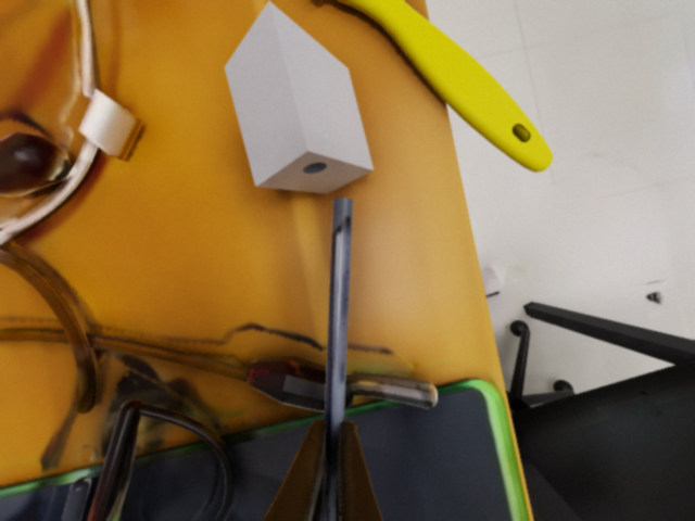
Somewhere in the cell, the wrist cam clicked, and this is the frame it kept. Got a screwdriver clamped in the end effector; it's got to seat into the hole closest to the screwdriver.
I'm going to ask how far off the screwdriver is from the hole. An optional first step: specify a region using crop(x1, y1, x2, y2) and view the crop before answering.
crop(260, 130, 420, 290)
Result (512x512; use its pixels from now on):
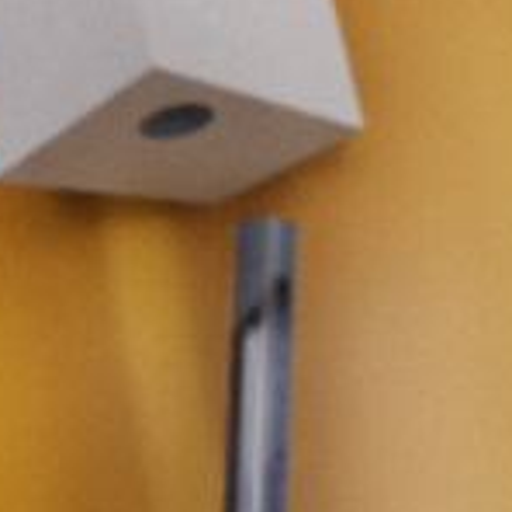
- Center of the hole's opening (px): (176, 122)
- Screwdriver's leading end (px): (265, 224)
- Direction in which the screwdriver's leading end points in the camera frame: [0.04, -1.00, -0.02]
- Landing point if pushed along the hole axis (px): (235, 107)
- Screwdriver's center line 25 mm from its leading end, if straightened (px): (321, 445)
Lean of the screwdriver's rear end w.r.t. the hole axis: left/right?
Left
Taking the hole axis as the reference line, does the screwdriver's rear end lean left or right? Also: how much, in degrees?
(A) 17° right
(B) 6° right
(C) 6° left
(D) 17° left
D
